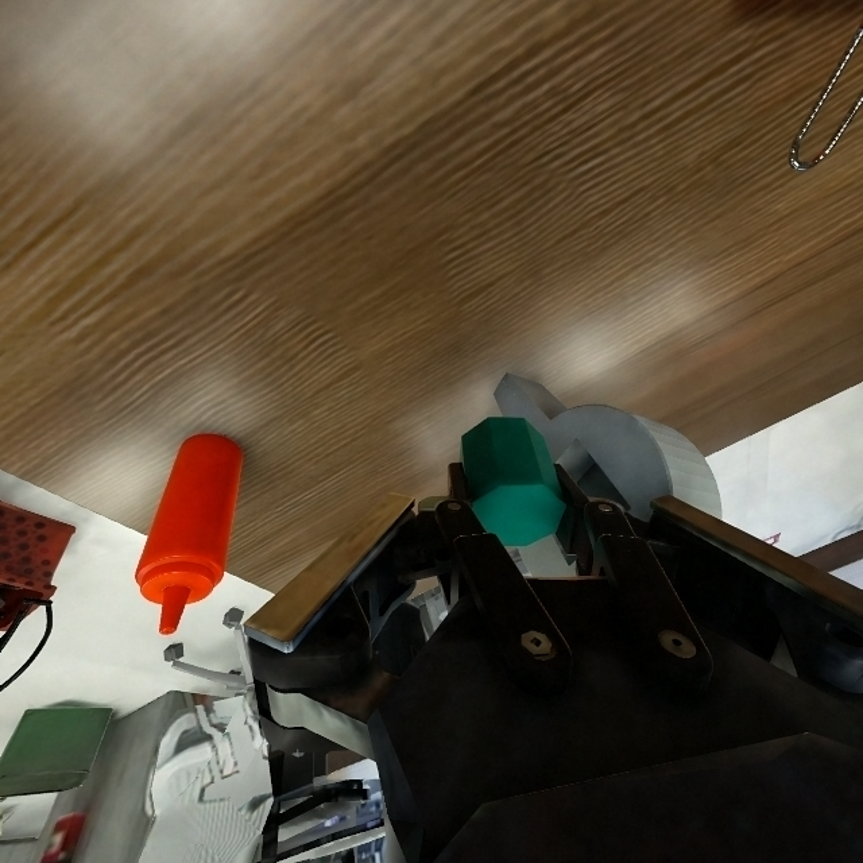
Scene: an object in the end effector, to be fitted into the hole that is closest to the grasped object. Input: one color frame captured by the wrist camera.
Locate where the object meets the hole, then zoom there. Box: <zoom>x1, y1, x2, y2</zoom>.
<zoom>380, 340, 670, 630</zoom>
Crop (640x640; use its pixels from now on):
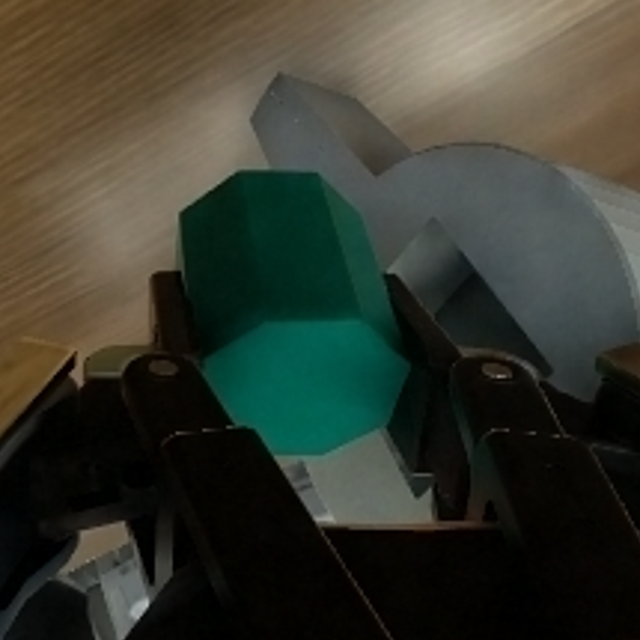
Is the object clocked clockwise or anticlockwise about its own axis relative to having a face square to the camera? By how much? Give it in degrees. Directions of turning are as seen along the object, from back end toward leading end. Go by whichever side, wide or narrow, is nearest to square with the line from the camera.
28.0° clockwise
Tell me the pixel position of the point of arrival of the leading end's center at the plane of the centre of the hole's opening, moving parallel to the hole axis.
[407, 368]
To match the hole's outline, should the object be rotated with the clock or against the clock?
against
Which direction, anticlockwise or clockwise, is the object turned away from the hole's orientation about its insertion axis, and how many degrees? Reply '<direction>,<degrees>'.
clockwise,6.6
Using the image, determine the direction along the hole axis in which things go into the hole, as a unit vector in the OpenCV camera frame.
[0.89, 0.21, 0.41]
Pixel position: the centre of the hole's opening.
[425, 352]
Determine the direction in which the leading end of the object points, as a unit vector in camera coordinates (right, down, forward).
[0.70, 0.56, 0.45]
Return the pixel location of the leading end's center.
[335, 355]
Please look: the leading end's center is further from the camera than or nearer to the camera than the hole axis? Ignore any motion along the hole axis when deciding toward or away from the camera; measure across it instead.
further
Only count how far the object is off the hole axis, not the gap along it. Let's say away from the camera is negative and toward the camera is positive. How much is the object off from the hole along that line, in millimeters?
-4.4 mm
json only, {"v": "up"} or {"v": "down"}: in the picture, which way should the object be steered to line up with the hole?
{"v": "up"}
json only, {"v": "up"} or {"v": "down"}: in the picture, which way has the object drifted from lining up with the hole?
{"v": "down"}
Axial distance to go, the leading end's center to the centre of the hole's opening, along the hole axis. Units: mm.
19.7 mm
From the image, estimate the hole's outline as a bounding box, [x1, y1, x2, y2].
[330, 214, 554, 500]
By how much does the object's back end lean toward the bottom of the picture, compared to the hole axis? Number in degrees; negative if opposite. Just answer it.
-21.7
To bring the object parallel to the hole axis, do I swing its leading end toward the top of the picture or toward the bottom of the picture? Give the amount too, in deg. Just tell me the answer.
21.7° up
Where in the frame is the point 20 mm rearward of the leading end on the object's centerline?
[275, 306]
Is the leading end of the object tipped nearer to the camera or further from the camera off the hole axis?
further
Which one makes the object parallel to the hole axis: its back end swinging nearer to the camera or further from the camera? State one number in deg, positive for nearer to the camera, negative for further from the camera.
-8.3
